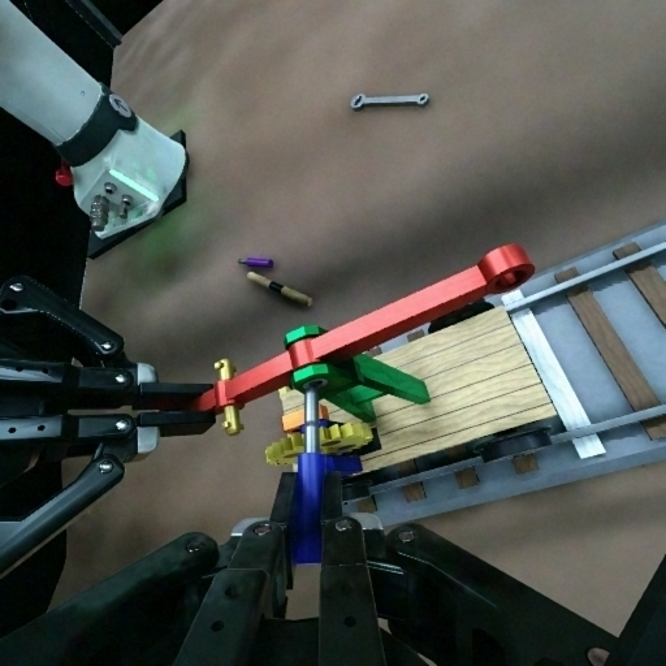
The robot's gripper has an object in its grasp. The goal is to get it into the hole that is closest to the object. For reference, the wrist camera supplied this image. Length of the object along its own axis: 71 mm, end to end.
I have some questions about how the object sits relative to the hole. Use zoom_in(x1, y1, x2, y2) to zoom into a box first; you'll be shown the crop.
zoom_in(230, 330, 370, 470)
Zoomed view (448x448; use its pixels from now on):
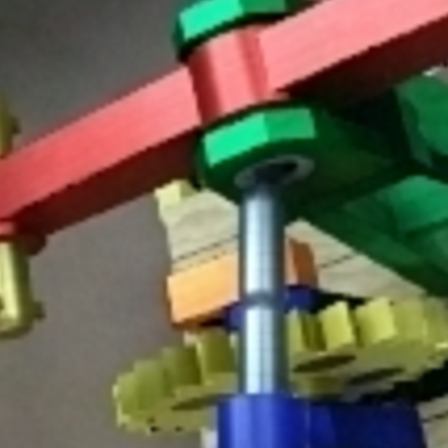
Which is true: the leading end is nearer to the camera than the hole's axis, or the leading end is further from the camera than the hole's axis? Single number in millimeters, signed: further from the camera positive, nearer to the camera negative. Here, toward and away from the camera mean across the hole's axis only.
+1.6
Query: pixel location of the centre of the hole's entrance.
(274, 172)
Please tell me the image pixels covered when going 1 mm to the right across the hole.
6.8
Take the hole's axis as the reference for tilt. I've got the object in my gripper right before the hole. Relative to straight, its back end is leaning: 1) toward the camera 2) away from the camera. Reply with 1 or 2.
1
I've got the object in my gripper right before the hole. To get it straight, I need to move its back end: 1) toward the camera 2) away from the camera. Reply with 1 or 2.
2
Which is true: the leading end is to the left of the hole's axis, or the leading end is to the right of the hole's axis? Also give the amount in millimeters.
2.3 mm left
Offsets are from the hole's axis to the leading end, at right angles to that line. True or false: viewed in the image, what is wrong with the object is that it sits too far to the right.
False
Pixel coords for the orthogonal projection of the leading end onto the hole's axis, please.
(276, 181)
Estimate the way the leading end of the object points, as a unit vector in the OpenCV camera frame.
[-0.04, -0.85, 0.53]
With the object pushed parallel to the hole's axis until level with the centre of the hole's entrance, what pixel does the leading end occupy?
(259, 179)
